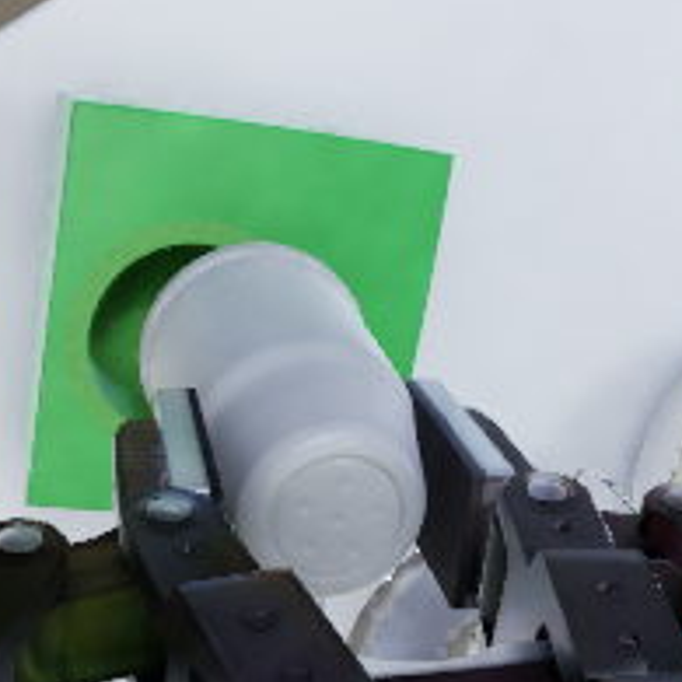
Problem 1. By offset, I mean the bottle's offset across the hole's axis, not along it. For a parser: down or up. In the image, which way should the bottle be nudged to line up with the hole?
down

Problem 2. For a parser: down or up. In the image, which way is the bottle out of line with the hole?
up

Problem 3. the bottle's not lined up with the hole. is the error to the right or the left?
to the right

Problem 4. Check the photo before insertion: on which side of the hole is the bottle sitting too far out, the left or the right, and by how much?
The right, 6 mm

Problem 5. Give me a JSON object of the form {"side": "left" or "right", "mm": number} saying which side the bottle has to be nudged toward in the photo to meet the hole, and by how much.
{"side": "left", "mm": 6}

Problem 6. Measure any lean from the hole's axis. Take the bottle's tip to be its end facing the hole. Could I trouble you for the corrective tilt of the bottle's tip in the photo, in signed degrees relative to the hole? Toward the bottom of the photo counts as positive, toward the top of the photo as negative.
+2°

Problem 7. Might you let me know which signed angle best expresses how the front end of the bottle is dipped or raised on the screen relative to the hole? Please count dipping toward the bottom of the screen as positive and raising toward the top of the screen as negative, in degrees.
-2°

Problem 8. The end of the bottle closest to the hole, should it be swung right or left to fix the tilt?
It should be swung left.

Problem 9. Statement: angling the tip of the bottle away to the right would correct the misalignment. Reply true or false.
false

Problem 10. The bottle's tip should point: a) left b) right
a
